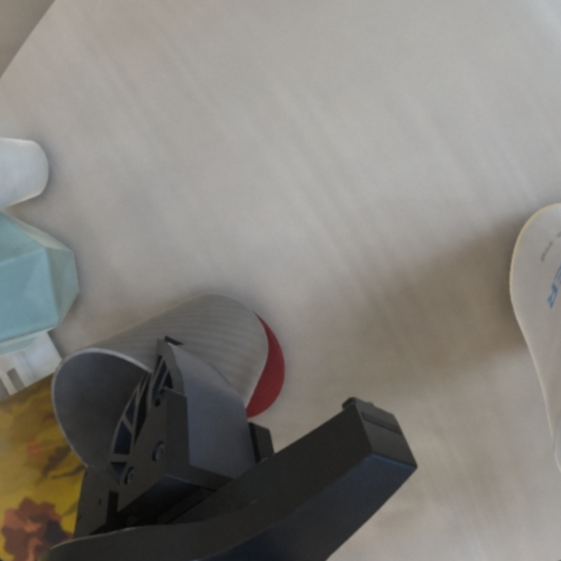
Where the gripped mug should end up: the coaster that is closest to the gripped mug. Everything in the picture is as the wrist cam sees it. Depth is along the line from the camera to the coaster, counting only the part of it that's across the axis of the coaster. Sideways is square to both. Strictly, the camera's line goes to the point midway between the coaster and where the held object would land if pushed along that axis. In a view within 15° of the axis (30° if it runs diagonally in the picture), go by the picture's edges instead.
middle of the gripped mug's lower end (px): x=220, y=339
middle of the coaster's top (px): x=218, y=362
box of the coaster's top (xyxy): [162, 298, 283, 420]
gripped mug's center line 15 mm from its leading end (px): x=210, y=350
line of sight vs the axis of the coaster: 39°
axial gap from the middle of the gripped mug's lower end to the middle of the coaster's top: 3.9 mm
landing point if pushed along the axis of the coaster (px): x=223, y=337
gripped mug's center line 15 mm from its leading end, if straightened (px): x=209, y=349
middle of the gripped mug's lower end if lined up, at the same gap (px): x=216, y=365
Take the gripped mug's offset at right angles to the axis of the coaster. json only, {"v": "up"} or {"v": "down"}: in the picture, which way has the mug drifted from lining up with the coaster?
{"v": "up"}
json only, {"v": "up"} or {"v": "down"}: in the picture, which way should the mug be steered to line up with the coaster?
{"v": "down"}
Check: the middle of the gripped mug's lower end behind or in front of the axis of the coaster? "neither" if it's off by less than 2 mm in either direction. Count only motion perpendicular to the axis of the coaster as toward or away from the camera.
in front
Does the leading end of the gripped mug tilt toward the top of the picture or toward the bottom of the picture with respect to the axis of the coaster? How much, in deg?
3° up
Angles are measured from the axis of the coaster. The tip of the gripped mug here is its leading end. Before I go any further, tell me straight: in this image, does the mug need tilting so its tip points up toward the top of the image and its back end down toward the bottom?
No
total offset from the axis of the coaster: 19.3 mm
